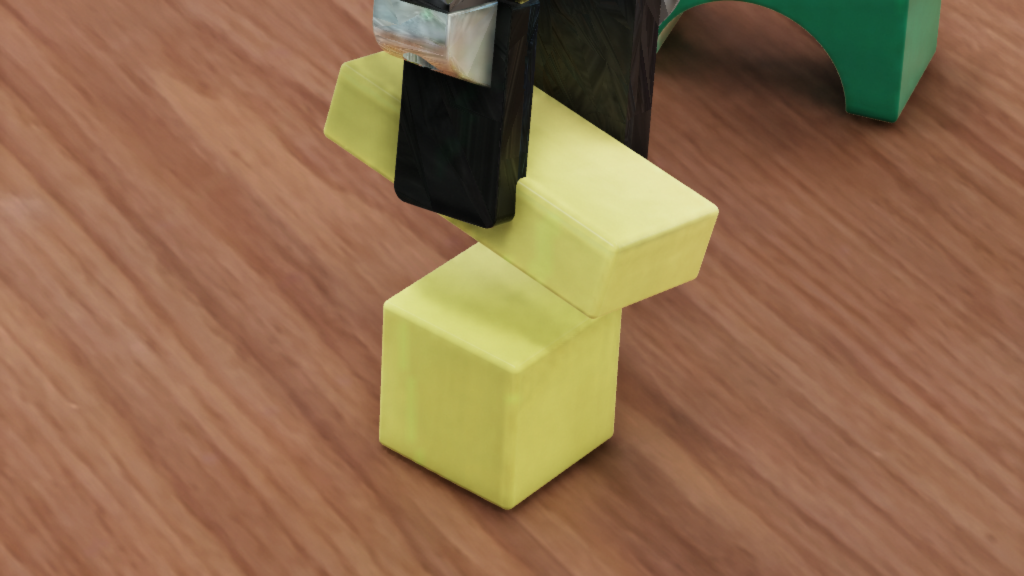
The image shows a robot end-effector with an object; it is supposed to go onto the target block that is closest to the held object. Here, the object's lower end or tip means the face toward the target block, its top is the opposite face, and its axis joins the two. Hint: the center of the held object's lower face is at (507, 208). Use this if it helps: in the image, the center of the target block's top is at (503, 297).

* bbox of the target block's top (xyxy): [379, 227, 627, 371]
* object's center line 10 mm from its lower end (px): (524, 156)
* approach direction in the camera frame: [-0.04, 0.81, 0.58]
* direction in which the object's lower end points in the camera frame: [-0.28, 0.83, 0.49]
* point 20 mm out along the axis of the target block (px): (508, 198)
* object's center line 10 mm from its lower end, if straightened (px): (510, 157)
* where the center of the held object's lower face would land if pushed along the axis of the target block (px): (503, 297)

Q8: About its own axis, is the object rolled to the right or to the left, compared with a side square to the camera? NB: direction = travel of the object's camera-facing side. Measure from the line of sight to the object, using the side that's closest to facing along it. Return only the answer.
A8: left

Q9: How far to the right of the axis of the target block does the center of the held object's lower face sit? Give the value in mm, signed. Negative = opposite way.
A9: 0.0

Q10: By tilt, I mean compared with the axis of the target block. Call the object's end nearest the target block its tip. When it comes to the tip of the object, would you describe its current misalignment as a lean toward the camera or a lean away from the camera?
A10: Toward

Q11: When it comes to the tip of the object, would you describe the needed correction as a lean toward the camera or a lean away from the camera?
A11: Away

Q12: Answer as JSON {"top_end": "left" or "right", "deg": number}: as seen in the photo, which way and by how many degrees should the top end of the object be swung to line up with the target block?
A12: {"top_end": "left", "deg": 14}

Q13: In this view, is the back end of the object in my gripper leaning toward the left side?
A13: No
